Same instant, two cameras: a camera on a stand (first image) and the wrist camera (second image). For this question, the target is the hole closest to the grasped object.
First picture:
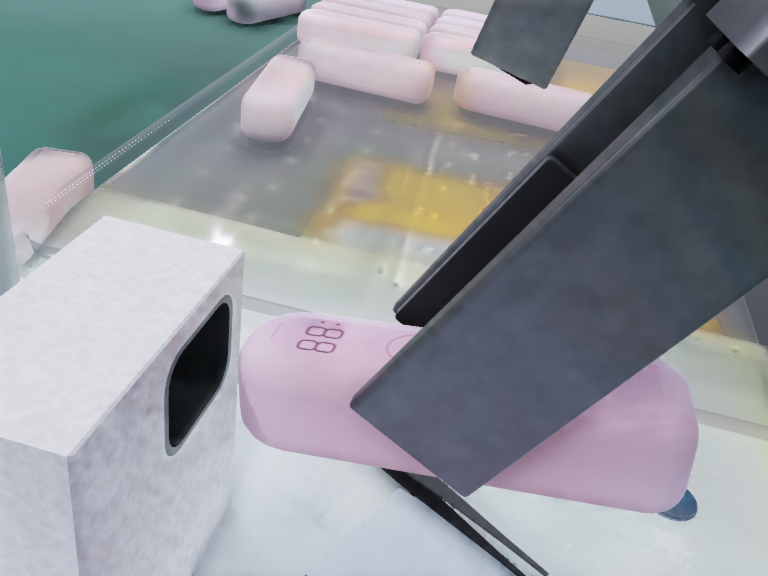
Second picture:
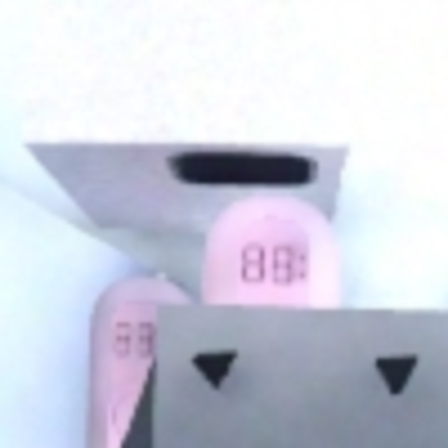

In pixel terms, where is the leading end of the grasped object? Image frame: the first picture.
[245, 370]
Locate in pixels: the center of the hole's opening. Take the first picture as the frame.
[200, 372]
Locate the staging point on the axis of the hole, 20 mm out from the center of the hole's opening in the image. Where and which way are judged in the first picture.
[286, 396]
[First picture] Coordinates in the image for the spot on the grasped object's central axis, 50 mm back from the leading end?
[461, 404]
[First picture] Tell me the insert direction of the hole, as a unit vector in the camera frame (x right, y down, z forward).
[-0.96, -0.24, 0.13]
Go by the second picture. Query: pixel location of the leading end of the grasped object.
[272, 205]
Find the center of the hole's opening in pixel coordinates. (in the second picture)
[243, 170]
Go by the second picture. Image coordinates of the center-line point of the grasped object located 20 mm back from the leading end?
[270, 288]
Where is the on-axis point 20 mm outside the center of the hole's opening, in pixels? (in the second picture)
[240, 254]
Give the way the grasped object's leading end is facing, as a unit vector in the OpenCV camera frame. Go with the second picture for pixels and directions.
[0.02, -0.95, 0.30]
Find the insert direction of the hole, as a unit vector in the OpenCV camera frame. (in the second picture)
[0.02, -0.99, 0.17]
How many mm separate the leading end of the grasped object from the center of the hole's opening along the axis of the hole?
8 mm
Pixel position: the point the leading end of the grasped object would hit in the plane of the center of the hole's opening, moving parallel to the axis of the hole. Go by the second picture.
[273, 173]
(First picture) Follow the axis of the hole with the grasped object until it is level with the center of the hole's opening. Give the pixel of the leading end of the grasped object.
[213, 362]
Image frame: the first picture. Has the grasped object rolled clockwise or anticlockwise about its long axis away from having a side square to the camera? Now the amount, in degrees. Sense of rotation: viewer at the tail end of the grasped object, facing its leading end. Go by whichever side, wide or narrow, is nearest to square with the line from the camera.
Anticlockwise, 34°
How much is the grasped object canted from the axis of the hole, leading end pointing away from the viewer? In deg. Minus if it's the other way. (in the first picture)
5
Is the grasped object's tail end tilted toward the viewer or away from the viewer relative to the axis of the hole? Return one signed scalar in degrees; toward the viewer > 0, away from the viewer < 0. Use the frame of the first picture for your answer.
5
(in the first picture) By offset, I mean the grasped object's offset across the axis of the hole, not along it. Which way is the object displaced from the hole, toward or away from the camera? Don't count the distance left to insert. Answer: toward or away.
away
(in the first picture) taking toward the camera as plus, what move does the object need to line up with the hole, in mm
+7 mm
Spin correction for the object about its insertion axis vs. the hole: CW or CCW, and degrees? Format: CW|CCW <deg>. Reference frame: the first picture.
CCW 5
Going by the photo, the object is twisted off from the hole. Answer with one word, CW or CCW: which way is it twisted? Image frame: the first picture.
CW
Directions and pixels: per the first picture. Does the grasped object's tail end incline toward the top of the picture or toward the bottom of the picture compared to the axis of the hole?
Up
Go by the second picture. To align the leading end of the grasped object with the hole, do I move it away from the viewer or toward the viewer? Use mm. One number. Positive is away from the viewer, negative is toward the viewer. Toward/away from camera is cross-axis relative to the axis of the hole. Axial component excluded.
-2
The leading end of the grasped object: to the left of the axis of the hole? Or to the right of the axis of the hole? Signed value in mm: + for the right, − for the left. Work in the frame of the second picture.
7
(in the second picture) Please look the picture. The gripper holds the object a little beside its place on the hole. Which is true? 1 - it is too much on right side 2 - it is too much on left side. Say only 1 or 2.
1
